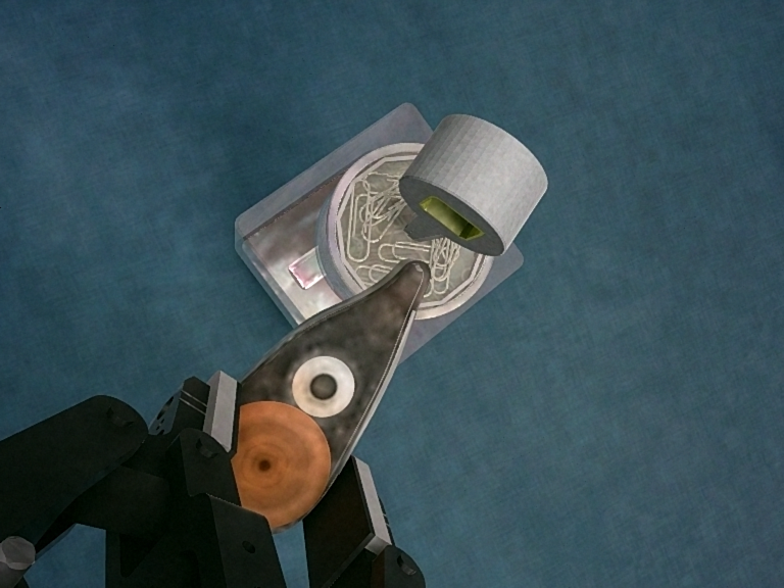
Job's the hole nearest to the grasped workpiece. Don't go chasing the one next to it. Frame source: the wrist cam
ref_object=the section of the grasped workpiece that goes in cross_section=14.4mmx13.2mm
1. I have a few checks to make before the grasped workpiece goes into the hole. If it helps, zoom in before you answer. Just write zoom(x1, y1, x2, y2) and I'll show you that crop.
zoom(270, 160, 590, 480)
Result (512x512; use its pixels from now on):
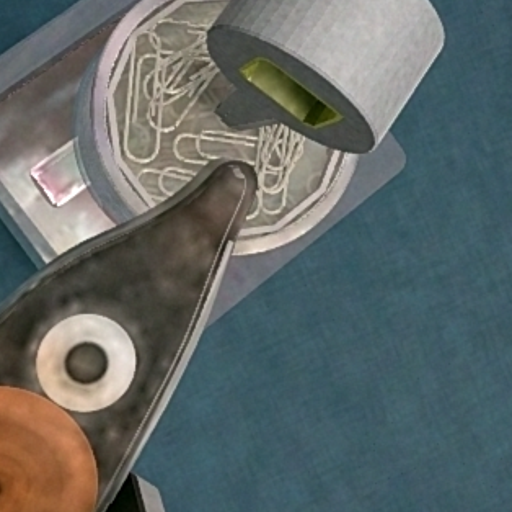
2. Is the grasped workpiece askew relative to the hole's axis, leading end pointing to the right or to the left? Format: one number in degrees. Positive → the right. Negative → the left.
4
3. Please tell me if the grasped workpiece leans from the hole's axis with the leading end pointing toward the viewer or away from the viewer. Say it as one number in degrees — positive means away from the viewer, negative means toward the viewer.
-8
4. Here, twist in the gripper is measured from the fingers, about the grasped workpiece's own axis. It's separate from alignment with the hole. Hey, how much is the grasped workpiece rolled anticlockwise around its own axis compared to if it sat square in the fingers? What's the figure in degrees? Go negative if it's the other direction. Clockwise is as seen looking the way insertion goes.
8
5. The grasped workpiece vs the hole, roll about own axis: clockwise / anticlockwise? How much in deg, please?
3° clockwise
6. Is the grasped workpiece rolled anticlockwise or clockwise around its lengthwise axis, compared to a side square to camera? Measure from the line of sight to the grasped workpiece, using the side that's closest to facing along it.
Clockwise
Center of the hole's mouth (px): x=288, y=93
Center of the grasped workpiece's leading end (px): x=244, y=162
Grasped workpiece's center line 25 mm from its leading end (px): x=155, y=275
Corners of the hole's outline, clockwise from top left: x=239, y=72, x=265, y=57, x=340, y=116, x=310, y=127
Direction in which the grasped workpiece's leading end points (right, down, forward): [0.62, -0.78, 0.03]
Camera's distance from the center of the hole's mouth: 18.4 cm
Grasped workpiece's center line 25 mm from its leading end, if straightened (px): x=163, y=280
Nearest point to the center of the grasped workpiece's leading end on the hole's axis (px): x=244, y=158
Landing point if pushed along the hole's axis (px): x=288, y=98
